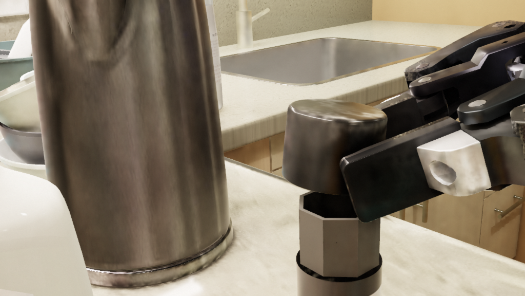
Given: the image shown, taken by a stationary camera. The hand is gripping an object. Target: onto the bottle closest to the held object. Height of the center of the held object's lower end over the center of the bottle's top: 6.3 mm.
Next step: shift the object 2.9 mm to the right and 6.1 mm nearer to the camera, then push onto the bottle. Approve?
No. Tilt the object's tail end 7 deg to the left and 3 deg nearer to the camera, pivoting on its lower end. Then make that move, and guide it straight on.
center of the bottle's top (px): x=338, y=202
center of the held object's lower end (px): x=330, y=177
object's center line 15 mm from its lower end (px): x=335, y=135
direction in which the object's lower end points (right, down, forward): [-0.08, 0.95, 0.29]
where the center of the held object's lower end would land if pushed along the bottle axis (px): x=330, y=194
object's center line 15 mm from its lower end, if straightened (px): x=330, y=136
